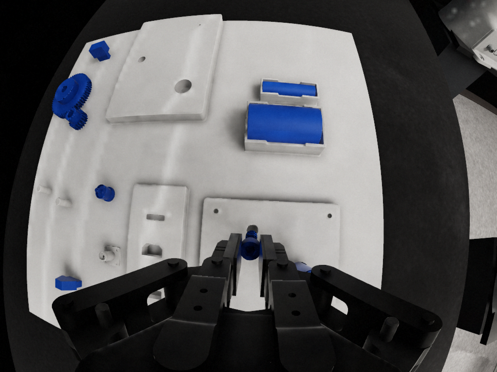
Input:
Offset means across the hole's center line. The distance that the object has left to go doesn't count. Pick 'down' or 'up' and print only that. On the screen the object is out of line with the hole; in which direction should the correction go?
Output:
up
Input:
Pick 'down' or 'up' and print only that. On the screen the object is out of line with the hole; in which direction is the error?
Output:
down
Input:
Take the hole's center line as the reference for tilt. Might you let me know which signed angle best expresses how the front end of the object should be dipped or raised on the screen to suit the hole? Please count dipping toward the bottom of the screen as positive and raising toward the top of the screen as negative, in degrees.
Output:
+20°
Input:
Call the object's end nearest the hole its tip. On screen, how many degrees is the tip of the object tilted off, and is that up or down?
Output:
20°, up
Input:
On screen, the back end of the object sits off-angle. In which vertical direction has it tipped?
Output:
Down
